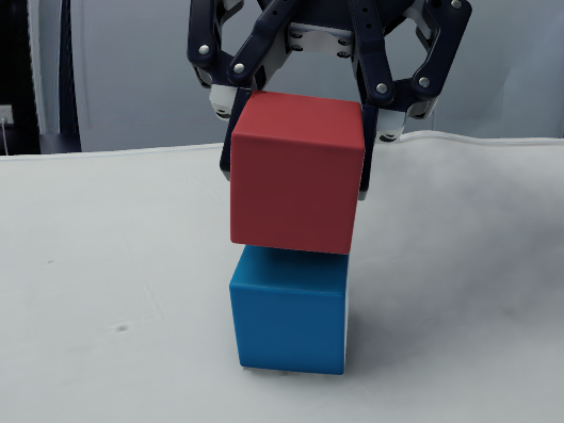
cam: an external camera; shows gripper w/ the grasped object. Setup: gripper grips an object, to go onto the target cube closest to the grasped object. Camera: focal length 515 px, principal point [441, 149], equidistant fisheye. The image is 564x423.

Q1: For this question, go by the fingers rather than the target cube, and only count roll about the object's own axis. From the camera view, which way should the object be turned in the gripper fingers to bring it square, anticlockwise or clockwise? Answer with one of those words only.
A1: clockwise
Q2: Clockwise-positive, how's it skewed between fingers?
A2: -5°
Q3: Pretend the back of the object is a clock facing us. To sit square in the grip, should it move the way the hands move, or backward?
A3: It should move the way the hands move, 5°.
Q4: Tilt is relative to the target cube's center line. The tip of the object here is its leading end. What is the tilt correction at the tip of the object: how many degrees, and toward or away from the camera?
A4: 5° toward the camera
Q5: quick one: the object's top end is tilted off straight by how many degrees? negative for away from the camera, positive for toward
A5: +5°
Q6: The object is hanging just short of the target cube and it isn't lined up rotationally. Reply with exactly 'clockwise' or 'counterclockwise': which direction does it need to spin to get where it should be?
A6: clockwise
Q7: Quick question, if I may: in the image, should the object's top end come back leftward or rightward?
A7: It should come back 4° leftward.
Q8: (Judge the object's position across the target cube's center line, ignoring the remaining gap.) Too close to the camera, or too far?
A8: Too far.
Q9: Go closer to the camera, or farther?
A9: Closer.
